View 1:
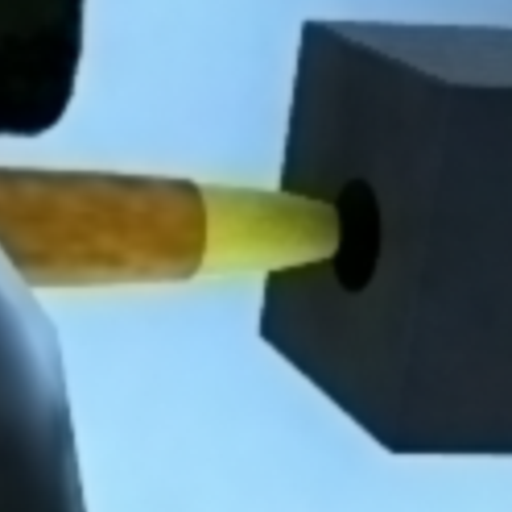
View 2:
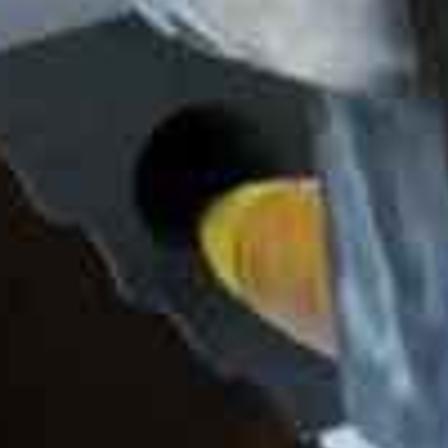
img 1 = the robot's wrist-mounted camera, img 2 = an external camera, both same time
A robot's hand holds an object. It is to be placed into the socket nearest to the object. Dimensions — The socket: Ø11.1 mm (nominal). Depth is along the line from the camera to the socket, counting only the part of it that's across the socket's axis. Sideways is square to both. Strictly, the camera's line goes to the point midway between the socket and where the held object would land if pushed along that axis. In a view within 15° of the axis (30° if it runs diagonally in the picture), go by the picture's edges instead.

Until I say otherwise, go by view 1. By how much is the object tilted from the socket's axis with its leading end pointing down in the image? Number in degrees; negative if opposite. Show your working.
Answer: Leading end at (333,230)
20 mm back along its center line: (135,229)
If it were straight, that would be at (134,224)
The difference has a component of 5.3 px down in the image
At about 10.35 px/mm, that's 5.3 / 10.35 = 0.5 mm
Its back end leans asin(0.5 / 20) = 1° that way, so its leading end points up in the image
Final answer: -1
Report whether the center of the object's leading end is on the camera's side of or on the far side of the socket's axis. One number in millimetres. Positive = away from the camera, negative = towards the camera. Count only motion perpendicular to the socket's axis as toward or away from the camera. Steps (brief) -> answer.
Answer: View 1: leading end at (333,230), socket at (354,235)
View 2: leading end at (233,230), socket at (210,182)
Let g be the gap along the axis, d the offset away from view 1's camera, and s the offset downward in view 1
s ≈ -0.4 mm
In view 1 it looks 2.0 mm out along the axis: 0.91 g + 0.41 d = 2.0
In view 2 it looks 2.7 mm out along the axis: 0.32 g + 0.76 d + 0.57 s = 2.7
Solving: g = 0.6 mm, d = 3.6 mm
Final answer: +3.6
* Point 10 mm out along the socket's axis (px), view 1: (254,232)
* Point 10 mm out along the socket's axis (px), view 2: (253,200)
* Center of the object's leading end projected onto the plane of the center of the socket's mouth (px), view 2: (230,229)
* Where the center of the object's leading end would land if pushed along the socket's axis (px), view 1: (338,230)
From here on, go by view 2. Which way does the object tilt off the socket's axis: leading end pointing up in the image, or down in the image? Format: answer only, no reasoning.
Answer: Down
